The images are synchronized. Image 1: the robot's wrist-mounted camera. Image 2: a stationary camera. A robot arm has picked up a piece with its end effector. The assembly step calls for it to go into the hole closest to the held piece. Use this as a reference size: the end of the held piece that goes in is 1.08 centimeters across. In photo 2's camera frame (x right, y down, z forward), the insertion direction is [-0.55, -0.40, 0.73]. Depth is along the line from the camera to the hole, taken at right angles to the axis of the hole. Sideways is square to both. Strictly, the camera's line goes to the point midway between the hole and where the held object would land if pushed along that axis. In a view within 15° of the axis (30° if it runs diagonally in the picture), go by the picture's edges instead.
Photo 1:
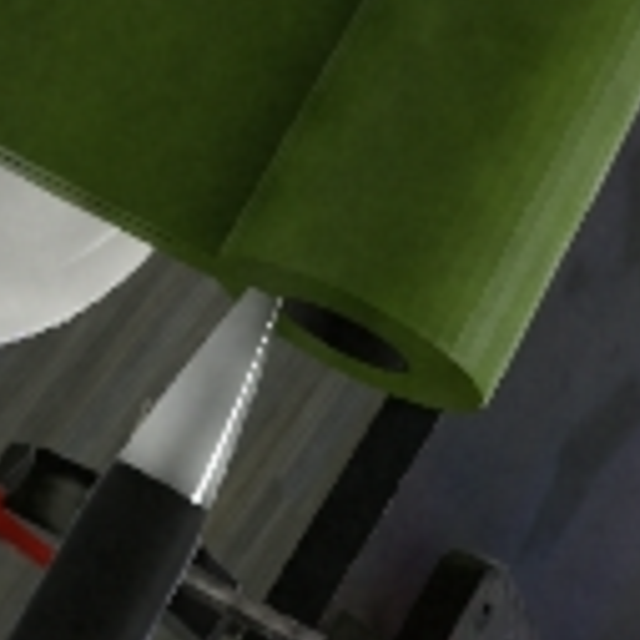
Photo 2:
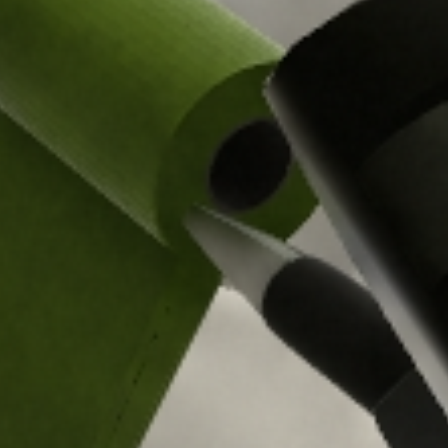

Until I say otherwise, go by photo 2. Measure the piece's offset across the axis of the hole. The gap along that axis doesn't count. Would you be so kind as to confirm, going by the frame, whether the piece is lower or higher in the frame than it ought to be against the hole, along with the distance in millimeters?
Lower, 8.8 mm
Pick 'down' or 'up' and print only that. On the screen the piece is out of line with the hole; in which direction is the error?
down
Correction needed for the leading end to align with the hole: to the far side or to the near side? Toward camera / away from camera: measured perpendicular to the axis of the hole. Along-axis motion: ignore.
far side
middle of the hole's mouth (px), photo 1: (344, 336)
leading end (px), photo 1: (266, 297)
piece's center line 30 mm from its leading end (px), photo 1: (99, 597)
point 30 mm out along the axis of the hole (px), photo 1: (186, 627)
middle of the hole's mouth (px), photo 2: (250, 165)
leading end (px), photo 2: (194, 215)
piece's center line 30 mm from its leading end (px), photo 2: (355, 339)
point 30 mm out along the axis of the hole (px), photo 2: (402, 280)
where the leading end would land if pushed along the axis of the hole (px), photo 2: (186, 209)
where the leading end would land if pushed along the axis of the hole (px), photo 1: (275, 280)
